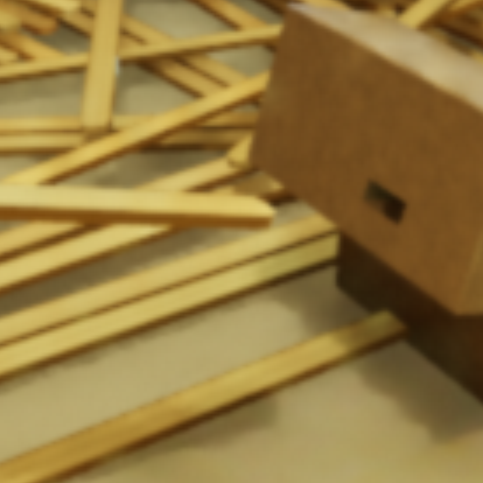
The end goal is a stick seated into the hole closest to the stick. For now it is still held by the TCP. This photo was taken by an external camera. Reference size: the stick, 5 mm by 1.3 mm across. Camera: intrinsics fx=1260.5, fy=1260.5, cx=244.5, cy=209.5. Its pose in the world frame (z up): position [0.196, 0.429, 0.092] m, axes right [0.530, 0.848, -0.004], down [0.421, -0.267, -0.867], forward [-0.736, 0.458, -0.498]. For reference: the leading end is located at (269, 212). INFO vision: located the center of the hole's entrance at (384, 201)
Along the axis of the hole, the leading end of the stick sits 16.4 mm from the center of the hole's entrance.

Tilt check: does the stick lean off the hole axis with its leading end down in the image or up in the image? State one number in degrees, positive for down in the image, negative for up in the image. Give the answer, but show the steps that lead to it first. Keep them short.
Leading end at (269, 212)
20 mm back along its center line: (68, 204)
If it were straight, that would be at (79, 212)
The difference has a component of 8.1 px up in the image
At about 11.78 px/mm, that's 8.1 / 11.78 = 0.7 mm
Its tail end leans asin(0.7 / 20) = 2° that way, so its leading end points down in the image
So: +2
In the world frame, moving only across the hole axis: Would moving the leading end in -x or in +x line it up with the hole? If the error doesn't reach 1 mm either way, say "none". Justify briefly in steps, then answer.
Move down in the image ≈ -1.1 mm, along [0.42, -0.27, -0.87]
Move away from the camera ≈ 2.2 mm, along [-0.91, -0.12, -0.40]
x: -1.1 × 0.42 + 2.2 × -0.91 = -2.5 mm
So: -x
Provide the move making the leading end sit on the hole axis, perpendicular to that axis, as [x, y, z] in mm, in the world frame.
[-2.5, 0.0, 0.1]
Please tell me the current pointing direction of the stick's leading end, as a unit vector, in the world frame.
[0.11, 0.95, -0.28]
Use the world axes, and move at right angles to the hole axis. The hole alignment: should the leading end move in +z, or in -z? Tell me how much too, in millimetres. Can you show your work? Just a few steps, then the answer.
Move down in the image ≈ -1.1 mm, along [0.42, -0.27, -0.87]
Move away from the camera ≈ 2.2 mm, along [-0.91, -0.12, -0.40]
z: -1.1 × -0.87 + 2.2 × -0.4 = 0.1 mm
So: +z, 0.1 mm
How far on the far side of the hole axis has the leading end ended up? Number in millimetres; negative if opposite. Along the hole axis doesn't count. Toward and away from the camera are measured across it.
-2.2
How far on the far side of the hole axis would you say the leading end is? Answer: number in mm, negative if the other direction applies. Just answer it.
-2.2
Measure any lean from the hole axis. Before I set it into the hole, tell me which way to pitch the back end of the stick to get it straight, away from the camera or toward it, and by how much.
Toward the camera by 6°
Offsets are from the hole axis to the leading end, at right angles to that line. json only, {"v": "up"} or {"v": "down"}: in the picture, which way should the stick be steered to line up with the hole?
{"v": "up"}
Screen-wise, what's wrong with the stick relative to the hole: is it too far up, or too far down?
It's too far down on the screen.
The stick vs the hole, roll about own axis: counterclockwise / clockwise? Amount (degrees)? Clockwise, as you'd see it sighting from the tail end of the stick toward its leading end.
0°
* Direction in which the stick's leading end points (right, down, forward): [0.87, 0.04, 0.49]
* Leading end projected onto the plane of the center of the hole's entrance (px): (398, 213)
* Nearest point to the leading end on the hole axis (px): (255, 200)
